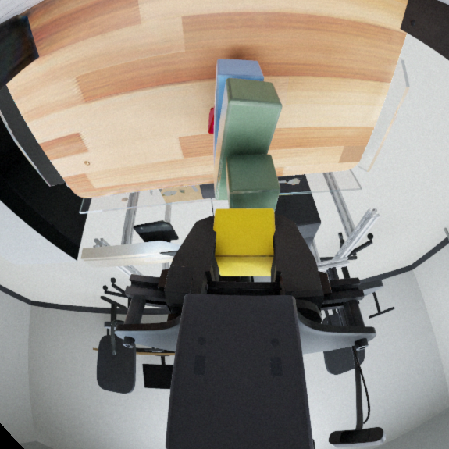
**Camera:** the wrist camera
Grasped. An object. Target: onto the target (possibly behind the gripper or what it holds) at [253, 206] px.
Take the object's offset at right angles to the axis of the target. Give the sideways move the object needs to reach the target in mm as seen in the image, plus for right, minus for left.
+6.0 mm
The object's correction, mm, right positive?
6.0 mm
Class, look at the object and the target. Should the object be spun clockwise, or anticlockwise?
clockwise
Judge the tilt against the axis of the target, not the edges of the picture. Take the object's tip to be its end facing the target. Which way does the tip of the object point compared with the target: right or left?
Right
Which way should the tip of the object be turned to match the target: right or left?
Left
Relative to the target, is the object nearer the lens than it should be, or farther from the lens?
Nearer
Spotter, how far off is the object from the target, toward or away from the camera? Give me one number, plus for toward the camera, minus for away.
+3.7 mm
